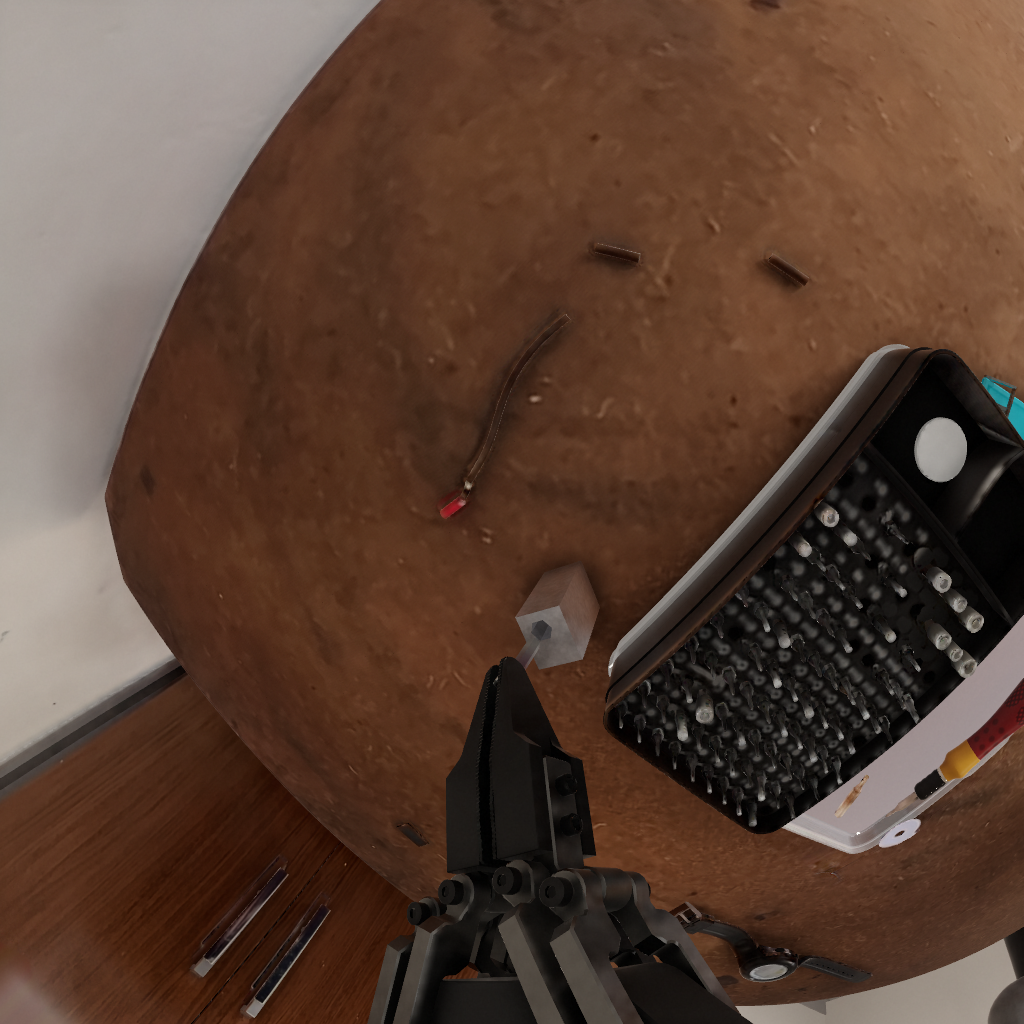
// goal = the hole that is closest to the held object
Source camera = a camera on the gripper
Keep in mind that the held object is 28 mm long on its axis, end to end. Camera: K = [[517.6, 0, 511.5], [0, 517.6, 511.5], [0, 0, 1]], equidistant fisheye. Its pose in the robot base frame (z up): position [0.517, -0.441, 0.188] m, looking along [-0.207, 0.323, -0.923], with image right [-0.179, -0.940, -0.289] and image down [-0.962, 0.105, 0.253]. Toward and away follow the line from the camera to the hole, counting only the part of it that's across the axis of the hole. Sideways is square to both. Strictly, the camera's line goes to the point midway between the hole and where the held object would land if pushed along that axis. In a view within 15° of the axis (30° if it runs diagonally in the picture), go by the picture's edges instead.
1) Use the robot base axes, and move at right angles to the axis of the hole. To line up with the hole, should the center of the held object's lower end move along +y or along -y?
-y

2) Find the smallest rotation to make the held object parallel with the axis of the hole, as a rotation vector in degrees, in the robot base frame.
[3, -1, 0]

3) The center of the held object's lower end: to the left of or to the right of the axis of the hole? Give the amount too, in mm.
0 mm

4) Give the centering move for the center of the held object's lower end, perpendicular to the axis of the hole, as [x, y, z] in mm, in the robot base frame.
[3.3, -2.4, 0.0]

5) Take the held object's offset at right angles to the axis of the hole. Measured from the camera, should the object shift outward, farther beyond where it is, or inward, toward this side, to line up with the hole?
Inward

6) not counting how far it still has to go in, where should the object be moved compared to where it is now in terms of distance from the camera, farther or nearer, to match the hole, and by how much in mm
nearer, 4 mm

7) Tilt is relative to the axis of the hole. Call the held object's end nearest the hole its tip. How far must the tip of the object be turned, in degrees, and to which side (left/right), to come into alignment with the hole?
3 degrees, left

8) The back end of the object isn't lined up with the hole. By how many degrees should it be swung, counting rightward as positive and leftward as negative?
+3°

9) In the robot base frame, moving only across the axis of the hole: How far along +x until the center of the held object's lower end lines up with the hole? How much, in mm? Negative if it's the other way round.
3
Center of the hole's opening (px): [541, 630]
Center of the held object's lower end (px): [533, 643]
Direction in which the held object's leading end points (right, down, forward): [0.34, -0.23, 0.91]
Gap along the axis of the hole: 3 mm
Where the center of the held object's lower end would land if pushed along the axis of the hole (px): [536, 639]
